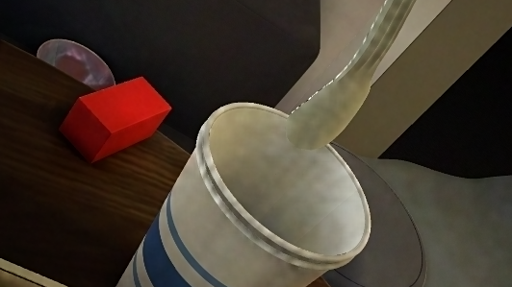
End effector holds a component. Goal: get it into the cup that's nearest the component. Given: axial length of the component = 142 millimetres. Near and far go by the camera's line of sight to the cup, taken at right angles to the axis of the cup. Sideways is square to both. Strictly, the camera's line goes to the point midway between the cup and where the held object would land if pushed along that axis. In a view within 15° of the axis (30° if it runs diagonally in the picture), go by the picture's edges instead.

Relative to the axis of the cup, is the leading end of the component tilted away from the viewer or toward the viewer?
away
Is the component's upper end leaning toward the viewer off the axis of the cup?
yes
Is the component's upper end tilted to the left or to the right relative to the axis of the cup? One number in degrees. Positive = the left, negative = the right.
+7
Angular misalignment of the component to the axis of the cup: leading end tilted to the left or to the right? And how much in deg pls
right, 7°
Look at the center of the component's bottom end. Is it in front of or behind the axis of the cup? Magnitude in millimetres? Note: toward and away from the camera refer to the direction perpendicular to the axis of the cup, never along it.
in front, 3.7 mm
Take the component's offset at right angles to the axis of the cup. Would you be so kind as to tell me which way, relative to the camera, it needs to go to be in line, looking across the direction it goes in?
Away from the camera
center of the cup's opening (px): (291, 175)
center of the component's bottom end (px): (313, 148)
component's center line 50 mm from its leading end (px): (357, 74)
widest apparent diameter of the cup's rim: 191 px
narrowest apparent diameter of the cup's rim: 102 px
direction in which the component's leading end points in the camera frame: [-0.29, 0.53, 0.80]
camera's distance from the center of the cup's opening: 32.2 cm
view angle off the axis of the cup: 58°
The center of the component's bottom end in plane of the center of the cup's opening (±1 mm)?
no
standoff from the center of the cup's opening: 19.5 mm
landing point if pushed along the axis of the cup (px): (286, 177)
